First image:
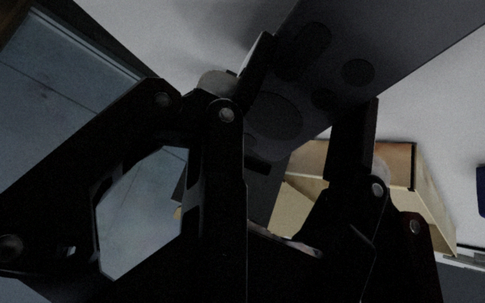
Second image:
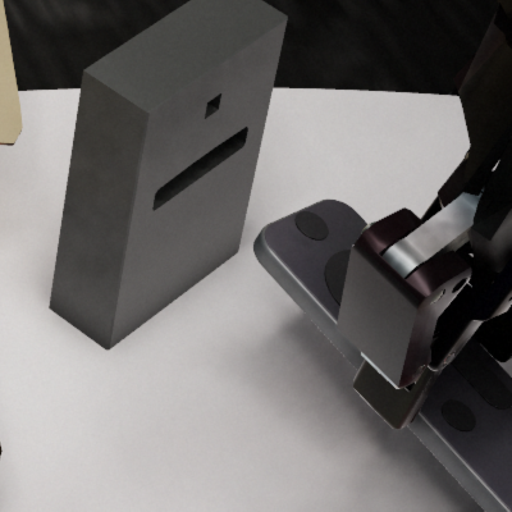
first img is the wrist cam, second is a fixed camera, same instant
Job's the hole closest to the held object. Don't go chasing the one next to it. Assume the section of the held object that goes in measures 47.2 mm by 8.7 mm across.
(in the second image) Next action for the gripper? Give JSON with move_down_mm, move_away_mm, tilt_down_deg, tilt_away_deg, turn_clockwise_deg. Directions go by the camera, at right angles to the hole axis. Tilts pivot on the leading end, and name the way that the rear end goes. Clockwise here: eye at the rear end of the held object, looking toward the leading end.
{"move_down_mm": 2.5, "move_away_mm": -6.5, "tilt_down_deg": -13, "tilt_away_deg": -5, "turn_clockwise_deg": -11}

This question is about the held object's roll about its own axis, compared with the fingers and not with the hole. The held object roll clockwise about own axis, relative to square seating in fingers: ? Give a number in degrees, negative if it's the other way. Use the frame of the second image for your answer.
11
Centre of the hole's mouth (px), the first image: (240, 158)
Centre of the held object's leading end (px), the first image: (245, 140)
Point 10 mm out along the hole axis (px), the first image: (244, 155)
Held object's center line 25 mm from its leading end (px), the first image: (264, 122)
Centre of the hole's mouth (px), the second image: (201, 167)
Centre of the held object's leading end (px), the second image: (290, 217)
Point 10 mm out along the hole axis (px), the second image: (224, 182)
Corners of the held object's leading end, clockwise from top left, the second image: (259, 225), (330, 193), (319, 209), (248, 241)
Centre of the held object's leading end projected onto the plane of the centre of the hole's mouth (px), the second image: (212, 165)
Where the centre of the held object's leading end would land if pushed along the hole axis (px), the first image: (234, 151)
